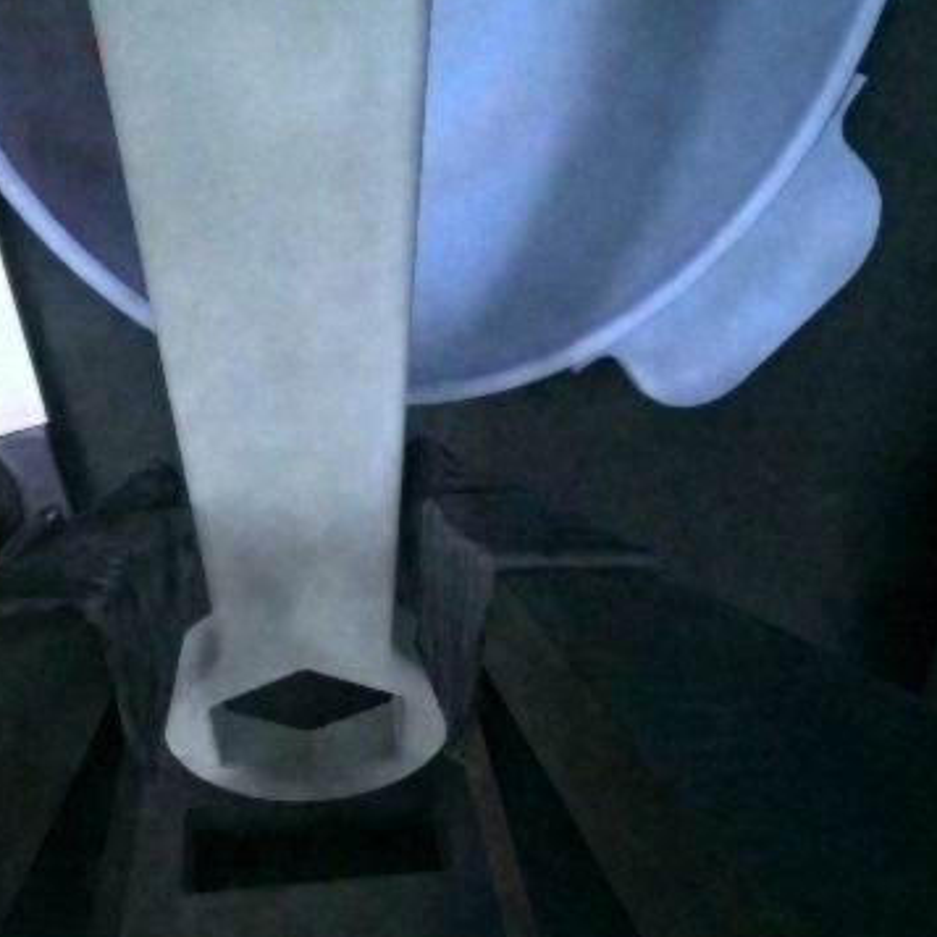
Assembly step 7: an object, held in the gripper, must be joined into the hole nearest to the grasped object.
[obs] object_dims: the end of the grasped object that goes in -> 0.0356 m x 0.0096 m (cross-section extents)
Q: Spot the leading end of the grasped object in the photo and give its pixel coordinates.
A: [313, 773]
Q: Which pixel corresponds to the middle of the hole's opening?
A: [316, 837]
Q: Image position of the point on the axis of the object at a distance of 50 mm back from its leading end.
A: [297, 536]
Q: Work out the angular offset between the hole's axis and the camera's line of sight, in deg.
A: 24.6°
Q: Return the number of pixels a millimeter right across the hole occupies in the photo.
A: 6.8
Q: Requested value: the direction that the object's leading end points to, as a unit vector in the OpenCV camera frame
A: [0.03, 0.70, 0.71]
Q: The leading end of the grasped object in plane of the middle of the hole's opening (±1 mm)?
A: No
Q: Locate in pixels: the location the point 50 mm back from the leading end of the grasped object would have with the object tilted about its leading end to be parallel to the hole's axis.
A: [299, 534]
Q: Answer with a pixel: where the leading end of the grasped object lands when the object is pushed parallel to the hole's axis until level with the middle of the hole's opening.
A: [313, 784]
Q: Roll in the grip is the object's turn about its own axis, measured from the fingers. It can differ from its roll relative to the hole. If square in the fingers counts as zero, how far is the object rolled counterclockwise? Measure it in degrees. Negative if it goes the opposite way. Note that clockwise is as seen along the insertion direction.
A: 0.0
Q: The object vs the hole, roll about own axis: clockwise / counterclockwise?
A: Clockwise
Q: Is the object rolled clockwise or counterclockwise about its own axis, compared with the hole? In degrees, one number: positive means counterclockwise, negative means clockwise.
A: -2.4
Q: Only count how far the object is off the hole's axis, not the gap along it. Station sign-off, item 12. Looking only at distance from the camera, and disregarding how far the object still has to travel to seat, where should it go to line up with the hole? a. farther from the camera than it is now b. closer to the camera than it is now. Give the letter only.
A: b
